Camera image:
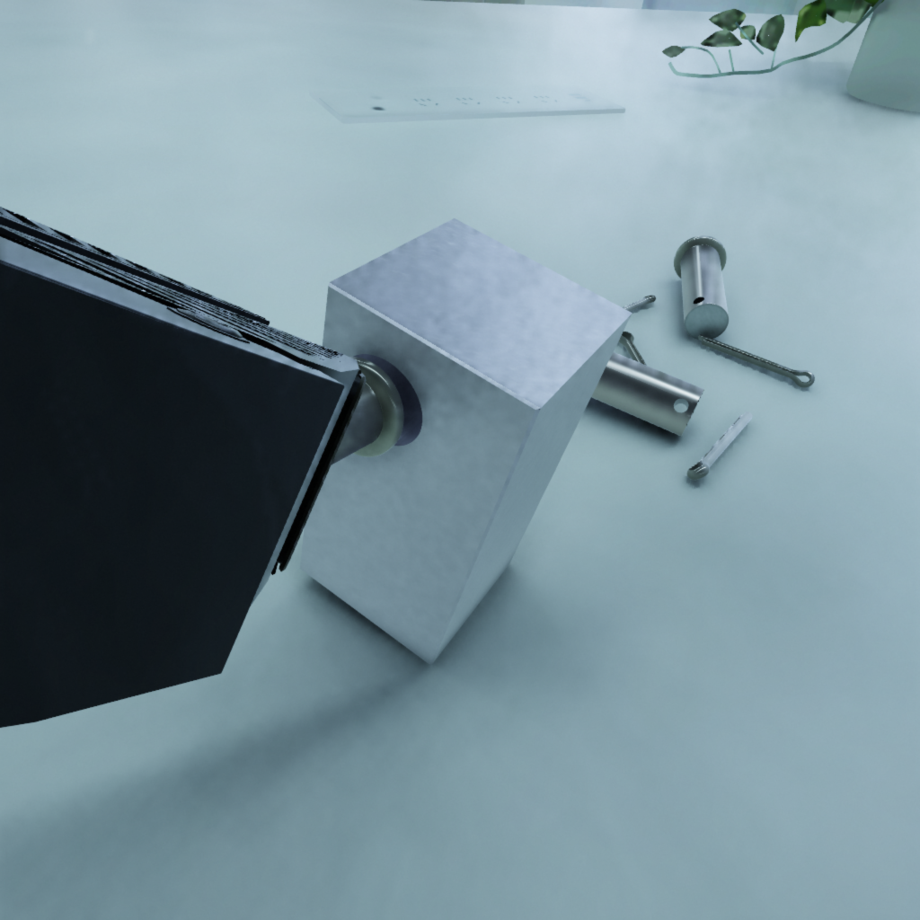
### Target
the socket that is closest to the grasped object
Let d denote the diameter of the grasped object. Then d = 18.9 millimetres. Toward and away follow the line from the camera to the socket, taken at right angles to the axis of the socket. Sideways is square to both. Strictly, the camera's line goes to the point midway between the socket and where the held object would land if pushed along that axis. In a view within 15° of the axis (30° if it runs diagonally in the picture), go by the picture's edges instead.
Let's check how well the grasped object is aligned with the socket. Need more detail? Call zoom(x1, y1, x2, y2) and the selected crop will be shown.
zoom(230, 320, 440, 530)
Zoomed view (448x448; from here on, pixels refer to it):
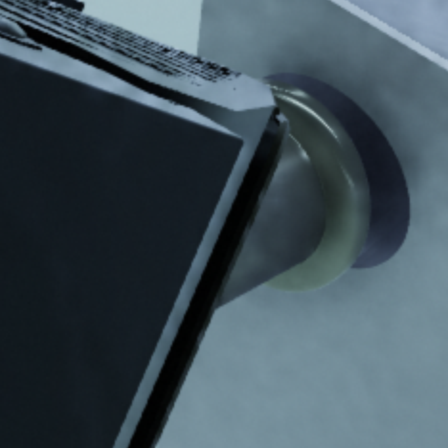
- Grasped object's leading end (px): (285, 183)
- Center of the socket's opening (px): (319, 174)
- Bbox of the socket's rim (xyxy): [235, 73, 410, 268]
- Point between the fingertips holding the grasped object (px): (69, 206)
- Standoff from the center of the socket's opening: 4.8 mm
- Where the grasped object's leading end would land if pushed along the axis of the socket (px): (319, 158)

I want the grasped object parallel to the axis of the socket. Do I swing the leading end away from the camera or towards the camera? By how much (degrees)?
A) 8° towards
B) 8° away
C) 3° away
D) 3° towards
A

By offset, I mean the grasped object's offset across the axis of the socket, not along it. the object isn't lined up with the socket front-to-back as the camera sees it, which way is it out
forward, toward the camera

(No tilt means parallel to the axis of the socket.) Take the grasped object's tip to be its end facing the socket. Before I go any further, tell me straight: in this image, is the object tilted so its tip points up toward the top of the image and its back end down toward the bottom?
No

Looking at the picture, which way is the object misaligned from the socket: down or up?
Up

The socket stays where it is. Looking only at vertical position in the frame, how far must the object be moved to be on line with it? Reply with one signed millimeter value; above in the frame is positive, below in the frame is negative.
-1.2 mm
